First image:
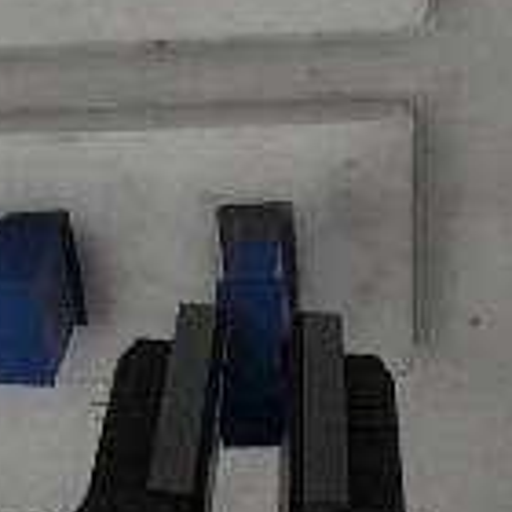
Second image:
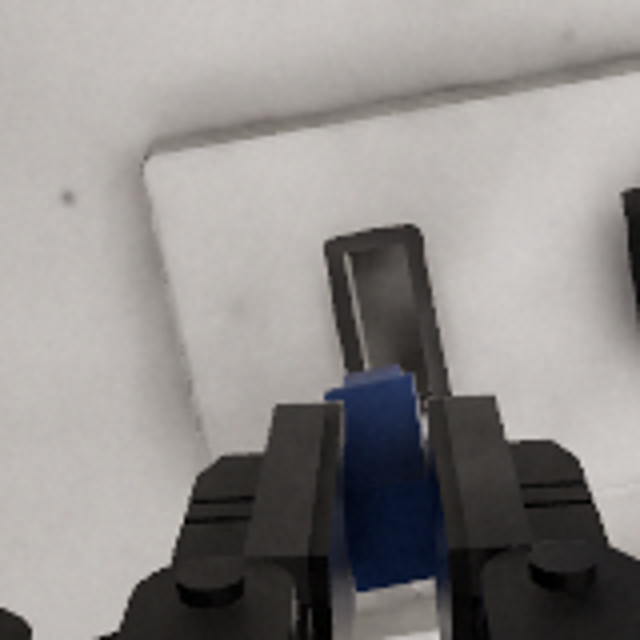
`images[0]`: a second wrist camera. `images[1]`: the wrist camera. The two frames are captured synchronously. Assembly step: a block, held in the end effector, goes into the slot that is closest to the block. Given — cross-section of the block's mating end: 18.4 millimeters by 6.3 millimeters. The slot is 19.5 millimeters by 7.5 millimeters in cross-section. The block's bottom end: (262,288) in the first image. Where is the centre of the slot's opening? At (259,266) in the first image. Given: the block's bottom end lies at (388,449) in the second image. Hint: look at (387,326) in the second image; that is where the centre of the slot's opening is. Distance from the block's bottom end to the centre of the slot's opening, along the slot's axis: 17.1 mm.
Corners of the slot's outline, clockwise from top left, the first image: (231,216), (279,214), (286,313), (240,314)
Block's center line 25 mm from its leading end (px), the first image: (252,414)
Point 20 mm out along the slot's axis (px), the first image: (254,345)
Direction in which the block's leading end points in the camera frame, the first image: [0.07, -0.53, 0.84]
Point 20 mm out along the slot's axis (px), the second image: (389,385)
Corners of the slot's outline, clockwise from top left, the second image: (341,253), (405,243), (432,397), (370,407)
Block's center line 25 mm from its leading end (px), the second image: (391,530)
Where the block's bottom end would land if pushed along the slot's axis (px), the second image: (387,393)
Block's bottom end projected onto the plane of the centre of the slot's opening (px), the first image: (266,222)
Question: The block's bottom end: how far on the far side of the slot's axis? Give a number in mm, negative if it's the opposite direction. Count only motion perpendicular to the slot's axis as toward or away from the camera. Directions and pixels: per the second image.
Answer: 8.5
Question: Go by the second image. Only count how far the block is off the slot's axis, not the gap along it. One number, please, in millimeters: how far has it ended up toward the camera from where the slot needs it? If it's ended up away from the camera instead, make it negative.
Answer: -8.5 mm
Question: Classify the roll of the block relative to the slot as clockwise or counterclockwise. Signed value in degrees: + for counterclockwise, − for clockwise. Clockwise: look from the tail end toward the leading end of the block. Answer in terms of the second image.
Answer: 2
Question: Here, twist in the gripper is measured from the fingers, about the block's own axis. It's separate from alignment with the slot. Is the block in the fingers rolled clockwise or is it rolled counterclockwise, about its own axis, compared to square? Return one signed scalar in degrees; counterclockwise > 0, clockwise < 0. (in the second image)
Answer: 9
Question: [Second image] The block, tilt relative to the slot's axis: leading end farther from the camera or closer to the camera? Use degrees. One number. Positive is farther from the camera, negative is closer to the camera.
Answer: 5
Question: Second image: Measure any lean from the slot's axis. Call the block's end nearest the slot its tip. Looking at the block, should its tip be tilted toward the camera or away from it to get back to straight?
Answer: toward
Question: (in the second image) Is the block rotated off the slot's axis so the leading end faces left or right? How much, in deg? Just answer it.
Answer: 0°
